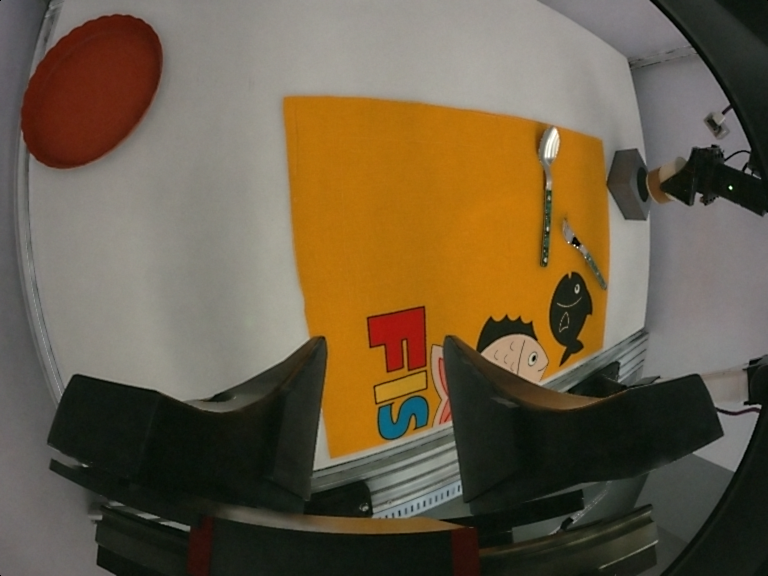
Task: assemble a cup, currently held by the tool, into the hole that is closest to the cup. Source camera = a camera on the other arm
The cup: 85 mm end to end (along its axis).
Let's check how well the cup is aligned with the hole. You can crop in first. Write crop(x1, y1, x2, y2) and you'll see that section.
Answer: crop(610, 150, 710, 250)
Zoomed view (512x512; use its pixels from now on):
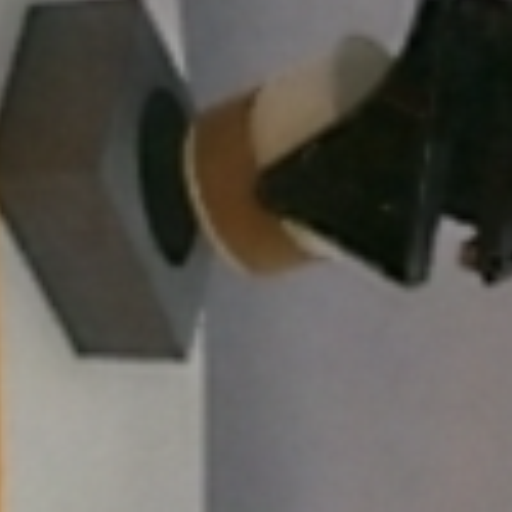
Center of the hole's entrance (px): (171, 177)
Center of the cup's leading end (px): (229, 195)
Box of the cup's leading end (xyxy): [182, 118, 272, 273]
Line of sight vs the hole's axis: 68.0 deg
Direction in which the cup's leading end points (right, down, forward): [-0.13, 0.04, 0.99]
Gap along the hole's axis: 23.4 mm
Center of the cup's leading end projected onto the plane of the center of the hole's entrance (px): (178, 196)
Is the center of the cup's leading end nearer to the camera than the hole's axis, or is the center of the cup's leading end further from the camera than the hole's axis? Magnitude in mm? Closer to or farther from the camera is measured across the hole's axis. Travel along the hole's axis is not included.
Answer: Hard to tell from this view: somewhere between 12.0 mm nearer and 13.0 mm further. I'd look again from closer, or from another side.
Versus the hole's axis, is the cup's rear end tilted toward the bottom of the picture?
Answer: No
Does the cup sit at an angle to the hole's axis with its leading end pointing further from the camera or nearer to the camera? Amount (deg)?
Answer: 13.1 deg further
